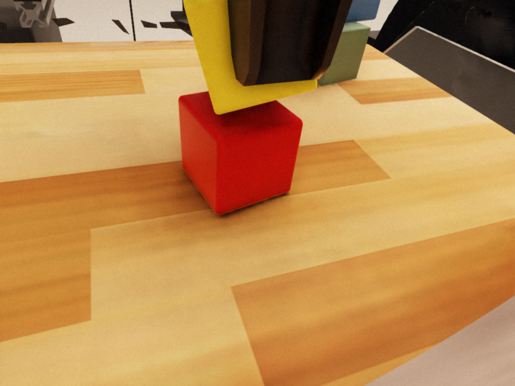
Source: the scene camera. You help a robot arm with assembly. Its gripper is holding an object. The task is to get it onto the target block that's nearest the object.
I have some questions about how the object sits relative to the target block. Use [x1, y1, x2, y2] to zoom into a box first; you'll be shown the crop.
[130, 0, 380, 250]
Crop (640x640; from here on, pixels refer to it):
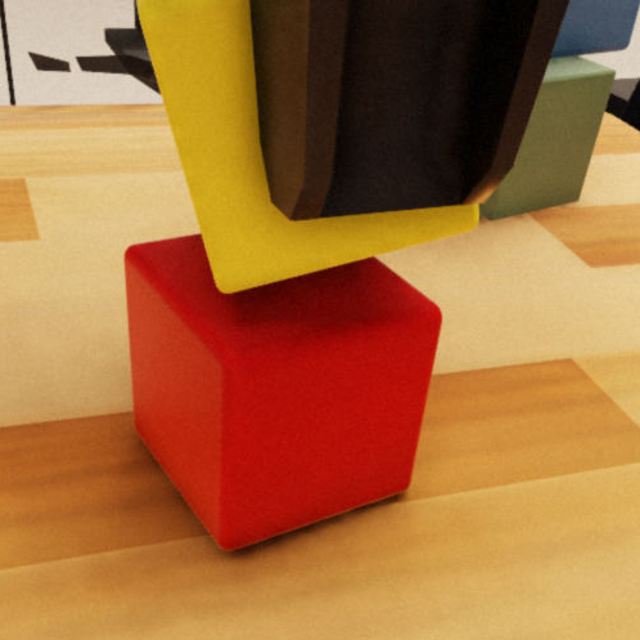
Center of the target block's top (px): (280, 273)
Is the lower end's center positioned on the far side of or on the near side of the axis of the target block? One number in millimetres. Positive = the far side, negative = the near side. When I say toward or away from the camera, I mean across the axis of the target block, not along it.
3.8
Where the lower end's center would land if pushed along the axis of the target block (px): (321, 263)
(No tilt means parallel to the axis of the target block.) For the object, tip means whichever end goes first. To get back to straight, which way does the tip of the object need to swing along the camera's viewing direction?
Toward the camera
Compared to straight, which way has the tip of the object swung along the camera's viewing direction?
Away from the camera
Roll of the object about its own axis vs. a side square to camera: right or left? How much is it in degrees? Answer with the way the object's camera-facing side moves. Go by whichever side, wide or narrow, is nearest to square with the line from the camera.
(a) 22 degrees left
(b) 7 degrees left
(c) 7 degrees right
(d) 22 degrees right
c
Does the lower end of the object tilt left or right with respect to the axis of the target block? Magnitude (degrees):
Right, 15 degrees
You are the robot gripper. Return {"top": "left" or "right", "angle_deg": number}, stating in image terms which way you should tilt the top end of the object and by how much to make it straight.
{"top": "right", "angle_deg": 15}
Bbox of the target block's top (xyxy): [119, 208, 449, 359]
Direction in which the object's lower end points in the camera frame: [0.17, 0.73, 0.67]
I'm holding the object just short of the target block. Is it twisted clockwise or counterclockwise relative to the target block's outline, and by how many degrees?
Clockwise, 21 degrees.
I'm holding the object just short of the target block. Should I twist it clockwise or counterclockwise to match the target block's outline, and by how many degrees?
Counterclockwise, 21 degrees.
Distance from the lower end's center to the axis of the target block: 6.1 mm
